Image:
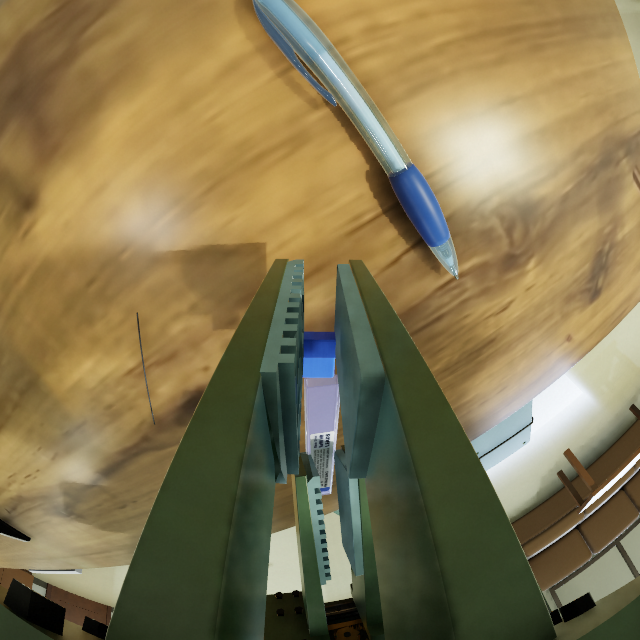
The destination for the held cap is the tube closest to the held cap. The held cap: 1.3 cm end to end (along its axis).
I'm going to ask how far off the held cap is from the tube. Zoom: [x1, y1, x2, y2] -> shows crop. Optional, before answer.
[270, 290, 370, 390]
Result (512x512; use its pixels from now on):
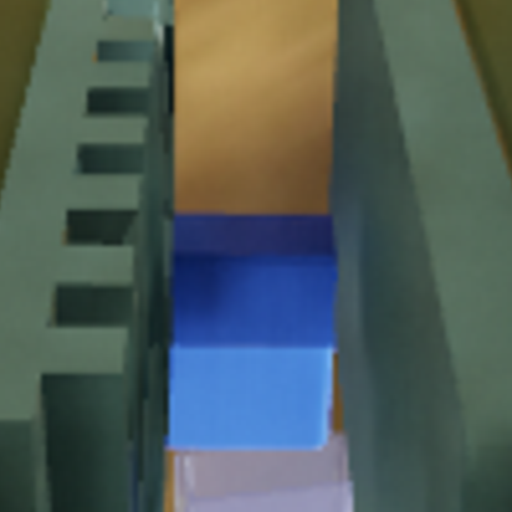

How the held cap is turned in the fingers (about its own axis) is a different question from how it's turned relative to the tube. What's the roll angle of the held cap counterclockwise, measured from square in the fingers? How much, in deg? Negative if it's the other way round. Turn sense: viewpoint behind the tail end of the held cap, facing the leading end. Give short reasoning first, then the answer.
Across its leading end, its midline runs from (157, 431) to (326, 432)
Square in the fingers, that would run from (157, 431) to (326, 432)
So it's rolled about 0°
=> 0

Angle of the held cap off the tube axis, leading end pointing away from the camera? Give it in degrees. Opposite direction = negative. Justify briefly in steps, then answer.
Leading end at (242, 432)
10 mm back along its center line: (244, 278)
If it were straight, that would be at (243, 286)
The difference has a component of 8.3 px away from the camera
At about 11.41 px/mm, that's 8.3 / 11.41 = 0.7 mm
Its tail end leans asin(0.7 / 10) = 4° that way, so its leading end points towards the camera
=> -4

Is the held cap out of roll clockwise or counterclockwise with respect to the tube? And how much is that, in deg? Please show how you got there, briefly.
Across its leading end, its midline runs from (157, 431) to (326, 432)
Matched to the tube, that would run from (158, 440) to (324, 423)
So it's rolled about 10° clockwise
=> Clockwise, 10 degrees

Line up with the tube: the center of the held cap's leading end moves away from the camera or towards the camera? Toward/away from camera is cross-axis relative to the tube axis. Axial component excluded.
Away

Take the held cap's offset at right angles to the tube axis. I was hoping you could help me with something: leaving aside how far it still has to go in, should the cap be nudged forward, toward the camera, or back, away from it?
back

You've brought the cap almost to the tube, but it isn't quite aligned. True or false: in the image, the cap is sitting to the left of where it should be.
True

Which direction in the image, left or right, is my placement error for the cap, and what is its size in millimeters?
Left, 1.5 mm

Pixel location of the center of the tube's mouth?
(269, 467)

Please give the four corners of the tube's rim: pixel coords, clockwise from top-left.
(182, 454), (342, 436), (357, 478), (192, 498)

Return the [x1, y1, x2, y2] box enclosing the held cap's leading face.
[156, 412, 328, 452]

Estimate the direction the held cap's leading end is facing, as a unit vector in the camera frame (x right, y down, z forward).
[-0.02, 0.89, 0.46]

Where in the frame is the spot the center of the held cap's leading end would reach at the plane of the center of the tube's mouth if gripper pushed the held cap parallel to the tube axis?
(241, 487)
